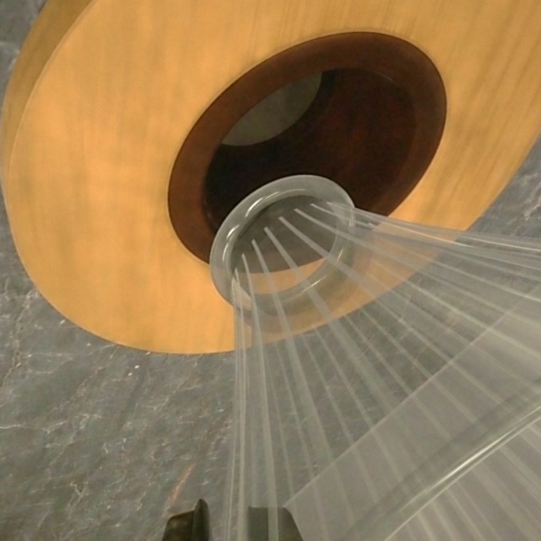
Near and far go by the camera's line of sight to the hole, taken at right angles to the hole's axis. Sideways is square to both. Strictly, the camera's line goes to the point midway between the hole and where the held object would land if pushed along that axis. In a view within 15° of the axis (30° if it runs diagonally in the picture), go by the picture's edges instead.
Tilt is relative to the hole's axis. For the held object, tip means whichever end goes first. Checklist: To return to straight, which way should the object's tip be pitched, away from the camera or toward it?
The tip should be pitched 8.4° toward the camera.
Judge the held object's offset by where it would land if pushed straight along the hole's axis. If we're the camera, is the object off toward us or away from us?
away from us
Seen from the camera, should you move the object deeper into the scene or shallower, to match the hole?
Shallower
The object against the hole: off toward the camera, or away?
away
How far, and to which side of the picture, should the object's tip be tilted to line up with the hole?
6.8° to the right
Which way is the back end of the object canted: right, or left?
It's canted right.
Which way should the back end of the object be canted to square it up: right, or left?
It should be canted left.
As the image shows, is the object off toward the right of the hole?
No
